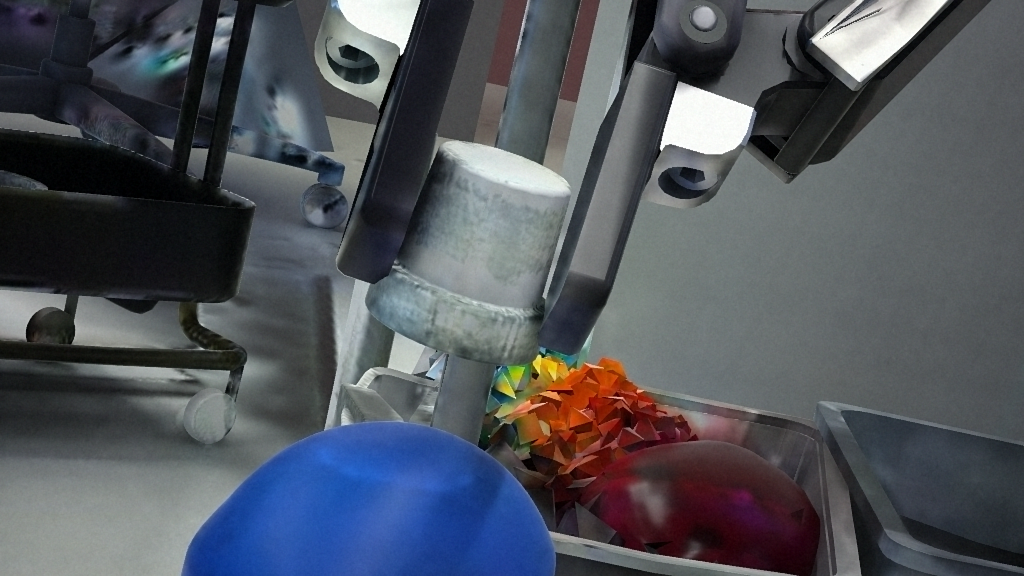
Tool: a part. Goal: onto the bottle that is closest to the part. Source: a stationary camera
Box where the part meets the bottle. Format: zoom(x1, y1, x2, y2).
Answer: zoom(170, 36, 710, 576)
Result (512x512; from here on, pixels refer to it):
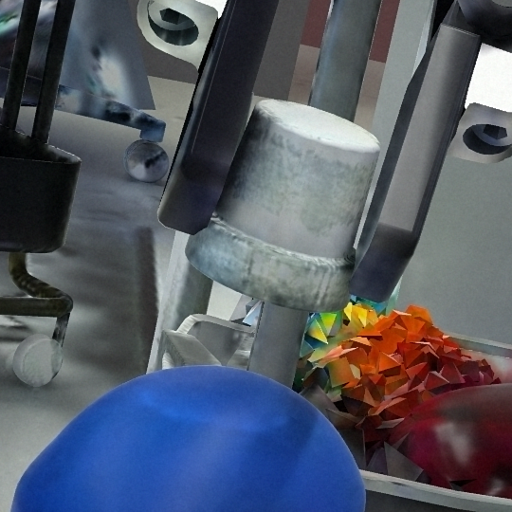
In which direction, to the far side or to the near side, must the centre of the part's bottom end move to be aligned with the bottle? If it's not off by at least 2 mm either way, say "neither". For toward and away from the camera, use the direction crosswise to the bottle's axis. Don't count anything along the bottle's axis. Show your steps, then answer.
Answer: Leading end at [265, 278], bottle at [237, 373]
Gap along the axis ≈ 15.9 mm
Pushed straight on, it lands at [242, 381]
Its miss has a component of 6.8 px to the near side
Scale that way ≈ 1.42 px/mm
Offset = 6.8 / 1.42 = 4.8 mm
So: far side
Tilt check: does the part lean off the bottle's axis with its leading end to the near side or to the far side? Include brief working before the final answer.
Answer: Leading end at [265, 278]
20 mm back along its center line: [308, 153]
If it were straight, that would be at [295, 147]
The difference has a component of 1.6 px to the near side
At about 0.88 px/mm, that's 1.6 / 0.88 = 1.8 mm
Its rear end leans asin(1.8 / 20) = 5° that way, so its leading end points to the far side
So: far side
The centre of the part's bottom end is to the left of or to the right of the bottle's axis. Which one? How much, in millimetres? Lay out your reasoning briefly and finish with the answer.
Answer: Leading end at [265, 278], bottle at [237, 373]
Gap along the axis ≈ 15.9 mm
Pushed straight on, it lands at [242, 381]
Its miss has a component of 6.8 px right
Scale that way ≈ 6.71 px/mm
Offset = 6.8 / 6.71 = 1.0 mm
So: 1.0 mm right
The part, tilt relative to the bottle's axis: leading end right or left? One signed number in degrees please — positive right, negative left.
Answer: -6
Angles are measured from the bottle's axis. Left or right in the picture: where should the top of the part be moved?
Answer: Left
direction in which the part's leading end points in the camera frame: [-0.32, 0.92, 0.25]
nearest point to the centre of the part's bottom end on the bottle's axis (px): [260, 271]
